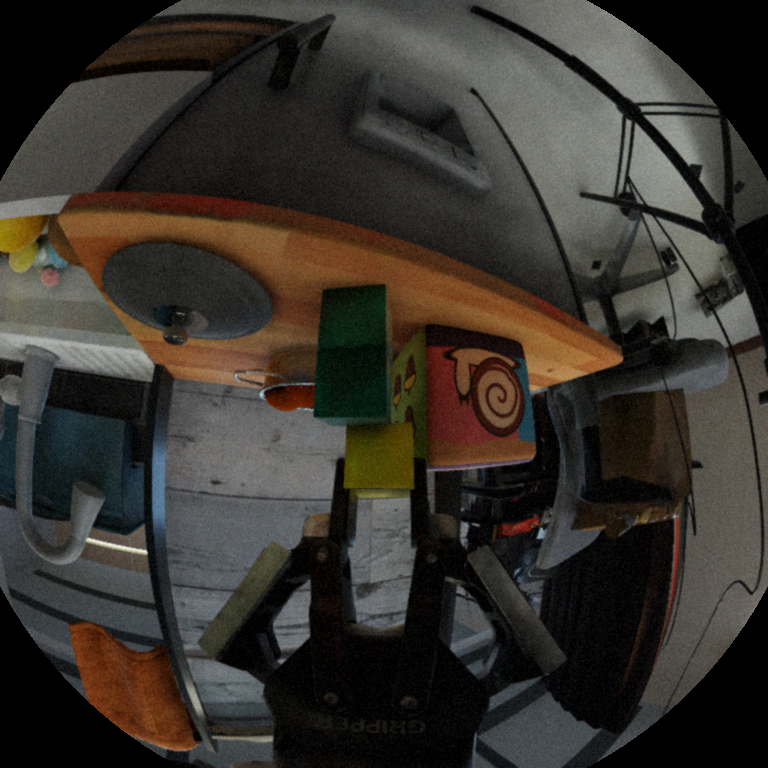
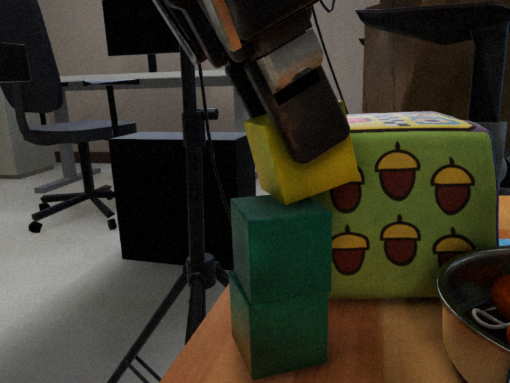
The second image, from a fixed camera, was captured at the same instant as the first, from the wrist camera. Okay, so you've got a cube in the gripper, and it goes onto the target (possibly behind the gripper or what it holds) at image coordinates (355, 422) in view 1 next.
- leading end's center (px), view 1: (382, 434)
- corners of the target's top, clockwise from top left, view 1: (312, 417), (387, 417), (391, 426), (331, 426)
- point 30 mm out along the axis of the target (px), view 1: (354, 491)
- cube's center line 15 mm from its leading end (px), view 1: (382, 464)
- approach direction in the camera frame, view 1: [0.00, -0.97, 0.26]
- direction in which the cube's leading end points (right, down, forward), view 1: [0.00, -0.88, 0.48]
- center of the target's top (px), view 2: (277, 204)
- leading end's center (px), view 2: (307, 183)
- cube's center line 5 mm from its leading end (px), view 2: (304, 171)
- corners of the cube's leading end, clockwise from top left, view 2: (261, 188), (325, 165), (360, 178), (285, 205)
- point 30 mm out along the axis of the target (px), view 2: (276, 119)
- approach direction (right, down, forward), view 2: [0.03, 0.97, 0.25]
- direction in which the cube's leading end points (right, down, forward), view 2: [0.26, 0.92, 0.29]
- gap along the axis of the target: 0.0038 m
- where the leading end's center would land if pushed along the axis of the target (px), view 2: (307, 193)
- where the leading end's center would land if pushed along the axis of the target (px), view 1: (382, 426)

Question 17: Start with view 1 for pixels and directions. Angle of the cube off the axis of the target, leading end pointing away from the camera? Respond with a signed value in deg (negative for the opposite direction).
13.4

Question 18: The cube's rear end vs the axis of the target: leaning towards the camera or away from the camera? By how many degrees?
13.4 degrees towards

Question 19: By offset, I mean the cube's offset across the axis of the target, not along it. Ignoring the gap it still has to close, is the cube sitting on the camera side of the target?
No

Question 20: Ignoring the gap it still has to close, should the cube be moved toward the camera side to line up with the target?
Yes

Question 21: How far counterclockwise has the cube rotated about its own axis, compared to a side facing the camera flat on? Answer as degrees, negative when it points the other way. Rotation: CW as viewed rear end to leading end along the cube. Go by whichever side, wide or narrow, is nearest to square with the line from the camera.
6.5

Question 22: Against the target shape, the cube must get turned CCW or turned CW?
CW

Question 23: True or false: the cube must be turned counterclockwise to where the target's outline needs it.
False

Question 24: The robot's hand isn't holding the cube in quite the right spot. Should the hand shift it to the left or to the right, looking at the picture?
It should shift it to the left.

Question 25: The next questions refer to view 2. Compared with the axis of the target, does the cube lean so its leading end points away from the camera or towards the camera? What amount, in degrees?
3.6 degrees away

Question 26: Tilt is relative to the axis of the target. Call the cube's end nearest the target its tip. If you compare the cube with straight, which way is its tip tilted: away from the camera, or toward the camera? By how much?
Away from the camera, 3.6 degrees
